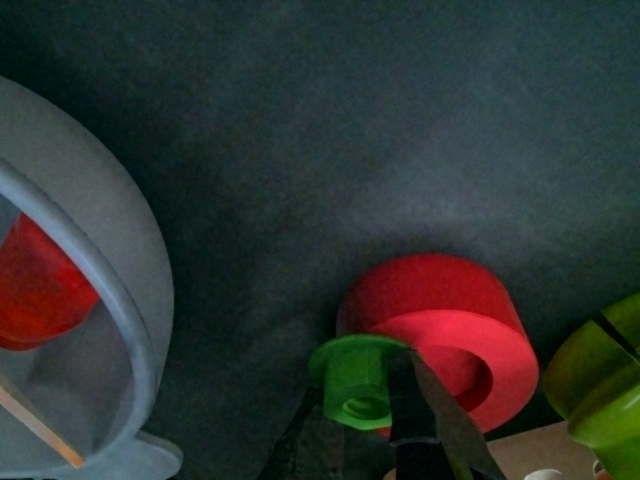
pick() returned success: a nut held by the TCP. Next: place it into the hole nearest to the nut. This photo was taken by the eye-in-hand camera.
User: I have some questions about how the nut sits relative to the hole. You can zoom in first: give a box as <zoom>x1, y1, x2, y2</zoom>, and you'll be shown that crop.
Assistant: <zoom>170, 100, 550, 480</zoom>
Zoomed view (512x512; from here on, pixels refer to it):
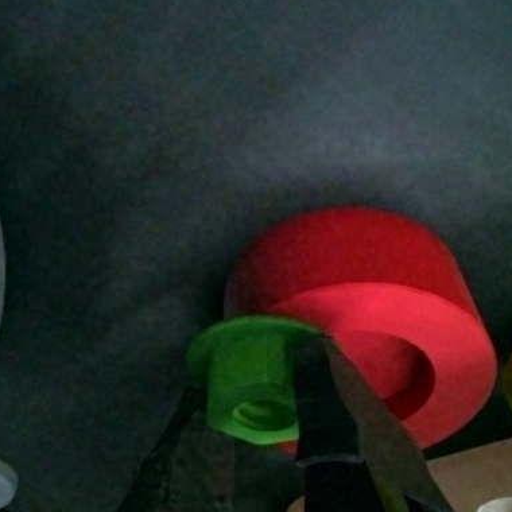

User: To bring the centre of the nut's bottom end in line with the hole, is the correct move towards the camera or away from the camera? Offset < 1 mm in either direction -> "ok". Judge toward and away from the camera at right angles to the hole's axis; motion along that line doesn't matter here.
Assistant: Away

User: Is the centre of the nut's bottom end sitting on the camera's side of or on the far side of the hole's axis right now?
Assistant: Camera's side
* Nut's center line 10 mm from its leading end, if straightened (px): (266, 397)
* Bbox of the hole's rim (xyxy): [277, 330, 435, 432]
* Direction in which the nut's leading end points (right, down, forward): [0.08, -0.67, 0.73]
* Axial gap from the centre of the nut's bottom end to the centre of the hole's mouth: 3 mm
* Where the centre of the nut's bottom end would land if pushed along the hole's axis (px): (264, 349)
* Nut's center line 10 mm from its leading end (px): (265, 401)

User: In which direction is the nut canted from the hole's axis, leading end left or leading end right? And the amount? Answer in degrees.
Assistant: 2° right

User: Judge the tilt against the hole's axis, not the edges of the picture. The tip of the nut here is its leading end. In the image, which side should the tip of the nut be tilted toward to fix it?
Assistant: Left
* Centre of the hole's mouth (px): (355, 384)

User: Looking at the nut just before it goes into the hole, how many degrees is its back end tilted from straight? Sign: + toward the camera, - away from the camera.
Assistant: -9°

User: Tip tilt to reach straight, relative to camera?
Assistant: 9° away from the camera.
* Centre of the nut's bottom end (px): (265, 359)
